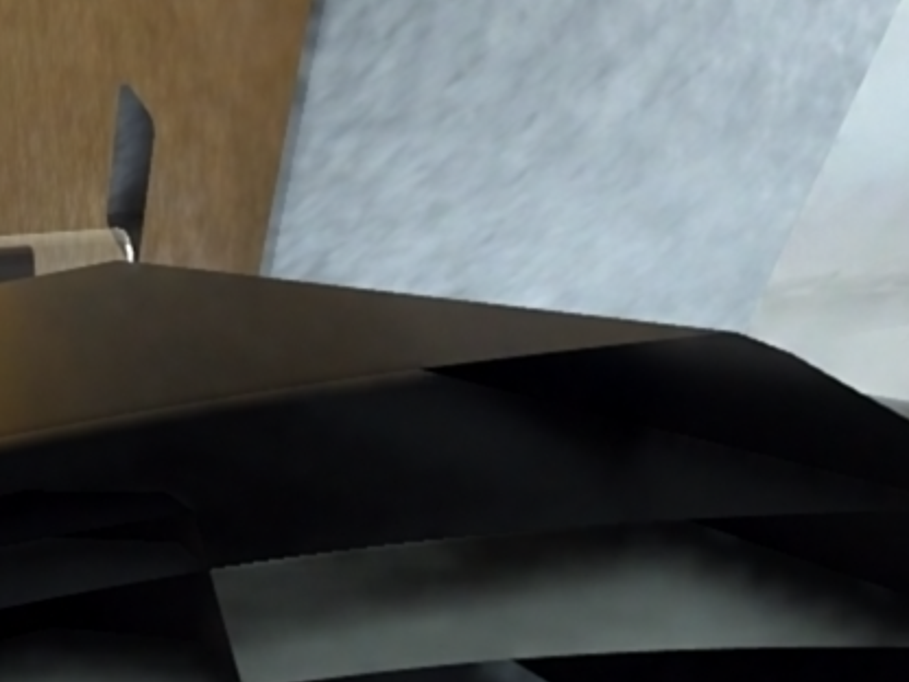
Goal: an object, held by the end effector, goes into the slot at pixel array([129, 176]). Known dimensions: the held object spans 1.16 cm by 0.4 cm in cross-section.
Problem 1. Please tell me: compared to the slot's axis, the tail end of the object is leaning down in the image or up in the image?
Up
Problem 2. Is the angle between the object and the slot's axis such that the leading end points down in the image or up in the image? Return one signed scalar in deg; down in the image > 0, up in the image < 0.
5
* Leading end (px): [132, 306]
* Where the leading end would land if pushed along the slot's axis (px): [181, 297]
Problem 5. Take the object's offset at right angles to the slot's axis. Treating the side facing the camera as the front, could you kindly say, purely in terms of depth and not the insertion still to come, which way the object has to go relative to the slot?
Toward the back
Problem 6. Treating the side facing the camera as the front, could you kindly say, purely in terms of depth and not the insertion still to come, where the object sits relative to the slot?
In front of it
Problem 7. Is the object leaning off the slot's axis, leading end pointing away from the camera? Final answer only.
No
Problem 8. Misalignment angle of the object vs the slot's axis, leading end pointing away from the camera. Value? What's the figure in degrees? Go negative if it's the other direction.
-16
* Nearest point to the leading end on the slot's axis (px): [82, 183]
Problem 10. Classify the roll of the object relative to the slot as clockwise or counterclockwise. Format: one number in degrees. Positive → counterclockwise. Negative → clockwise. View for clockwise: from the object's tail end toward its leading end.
16
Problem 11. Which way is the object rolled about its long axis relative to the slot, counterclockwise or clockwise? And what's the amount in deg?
Counterclockwise, 16 deg
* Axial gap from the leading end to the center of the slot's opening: 4.0 mm
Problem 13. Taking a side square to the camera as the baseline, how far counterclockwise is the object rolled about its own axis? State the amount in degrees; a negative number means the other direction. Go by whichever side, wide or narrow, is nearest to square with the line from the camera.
-26
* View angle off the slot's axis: 69 deg
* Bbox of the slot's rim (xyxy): [105, 74, 156, 276]
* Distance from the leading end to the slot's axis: 12.0 mm
